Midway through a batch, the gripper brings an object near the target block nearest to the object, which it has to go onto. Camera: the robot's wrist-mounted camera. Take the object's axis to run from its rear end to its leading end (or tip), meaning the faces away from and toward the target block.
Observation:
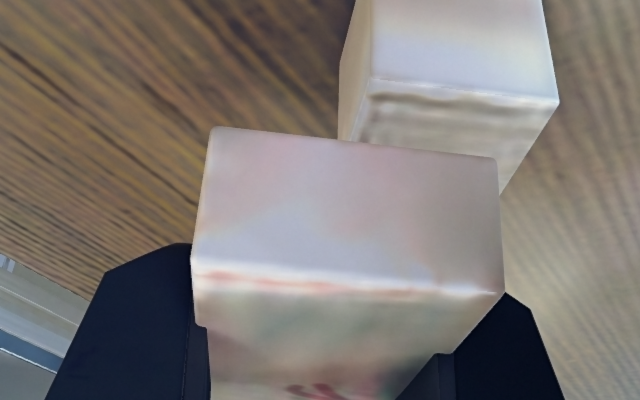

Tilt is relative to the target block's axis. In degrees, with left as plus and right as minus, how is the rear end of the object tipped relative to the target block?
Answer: +2°
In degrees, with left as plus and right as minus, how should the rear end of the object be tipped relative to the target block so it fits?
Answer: -2°
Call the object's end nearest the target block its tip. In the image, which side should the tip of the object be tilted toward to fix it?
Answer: Left
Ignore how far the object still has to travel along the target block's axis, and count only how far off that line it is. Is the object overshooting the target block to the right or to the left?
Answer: left
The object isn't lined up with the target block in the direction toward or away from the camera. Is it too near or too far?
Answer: Too near
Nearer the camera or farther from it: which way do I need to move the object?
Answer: Farther from it.
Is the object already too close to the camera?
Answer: Yes
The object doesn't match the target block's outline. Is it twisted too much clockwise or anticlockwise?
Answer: anticlockwise
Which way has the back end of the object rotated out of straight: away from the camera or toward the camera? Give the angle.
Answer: Away from the camera, 4°
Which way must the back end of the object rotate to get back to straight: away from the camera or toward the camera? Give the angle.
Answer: Toward the camera, 4°
